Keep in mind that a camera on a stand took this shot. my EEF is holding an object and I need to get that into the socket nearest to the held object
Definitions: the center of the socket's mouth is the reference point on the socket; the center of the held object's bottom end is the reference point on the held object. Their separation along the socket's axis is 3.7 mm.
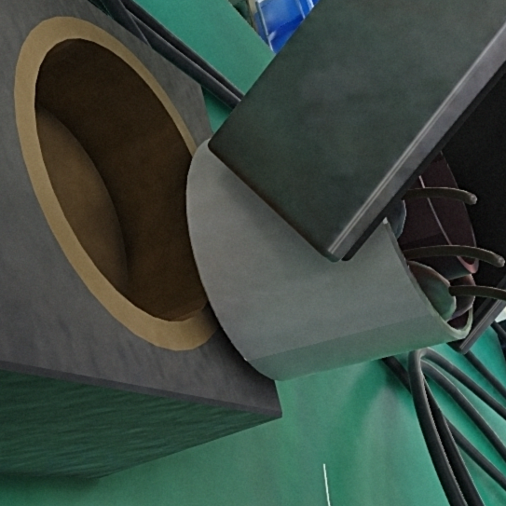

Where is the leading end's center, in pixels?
(252, 252)
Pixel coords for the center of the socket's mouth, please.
(135, 171)
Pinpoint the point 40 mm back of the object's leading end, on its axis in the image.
(461, 184)
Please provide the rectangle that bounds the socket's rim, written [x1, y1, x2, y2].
[34, 38, 216, 321]
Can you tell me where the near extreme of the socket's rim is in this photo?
(54, 192)
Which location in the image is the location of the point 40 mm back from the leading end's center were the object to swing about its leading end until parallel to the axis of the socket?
(455, 166)
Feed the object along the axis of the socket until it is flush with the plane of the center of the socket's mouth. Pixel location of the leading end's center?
(235, 259)
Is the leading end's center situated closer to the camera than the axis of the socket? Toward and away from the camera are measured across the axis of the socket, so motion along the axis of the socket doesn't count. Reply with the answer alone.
No
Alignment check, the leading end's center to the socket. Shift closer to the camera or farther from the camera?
Closer
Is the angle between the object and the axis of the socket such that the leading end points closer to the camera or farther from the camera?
Farther
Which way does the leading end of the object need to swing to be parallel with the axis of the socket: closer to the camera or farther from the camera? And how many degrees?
Closer, 4 degrees
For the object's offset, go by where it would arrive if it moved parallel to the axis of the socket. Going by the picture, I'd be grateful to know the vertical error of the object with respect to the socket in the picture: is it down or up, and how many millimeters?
Down, 21.1 mm
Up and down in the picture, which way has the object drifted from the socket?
Down
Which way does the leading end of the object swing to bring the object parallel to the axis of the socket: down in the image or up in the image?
Down
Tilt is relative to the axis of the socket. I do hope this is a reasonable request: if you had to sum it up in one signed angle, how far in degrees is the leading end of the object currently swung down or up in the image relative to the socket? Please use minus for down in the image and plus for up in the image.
+4°
